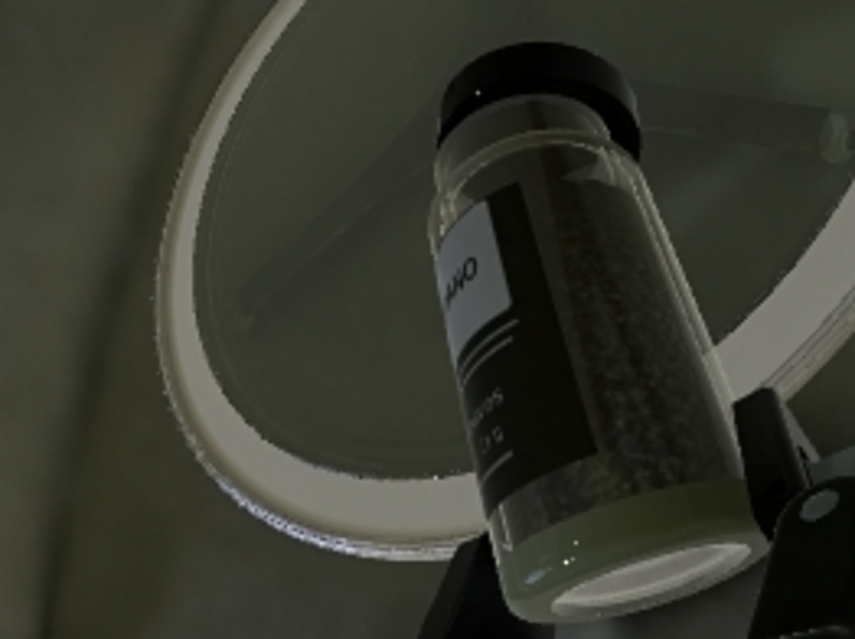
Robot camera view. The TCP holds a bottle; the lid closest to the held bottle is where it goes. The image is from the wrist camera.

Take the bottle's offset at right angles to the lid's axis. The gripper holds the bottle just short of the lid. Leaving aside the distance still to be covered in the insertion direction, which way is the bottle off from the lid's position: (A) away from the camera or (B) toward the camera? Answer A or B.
B
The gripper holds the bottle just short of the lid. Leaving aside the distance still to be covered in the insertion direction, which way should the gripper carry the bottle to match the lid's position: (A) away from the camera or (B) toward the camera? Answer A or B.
A
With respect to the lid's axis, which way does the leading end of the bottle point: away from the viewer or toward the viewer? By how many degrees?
Away, 2.1°
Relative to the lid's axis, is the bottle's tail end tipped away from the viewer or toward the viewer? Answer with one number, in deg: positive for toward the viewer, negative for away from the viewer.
+2.1
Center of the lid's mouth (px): [539, 153]
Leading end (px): [523, 162]
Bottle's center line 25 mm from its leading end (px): [550, 254]
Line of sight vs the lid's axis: 47.4°
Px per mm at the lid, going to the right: 4.6
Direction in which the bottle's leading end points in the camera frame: [-0.26, -0.73, 0.63]
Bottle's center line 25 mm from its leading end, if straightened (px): [526, 260]
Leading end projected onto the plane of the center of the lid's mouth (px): [523, 142]
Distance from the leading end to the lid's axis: 4.9 mm
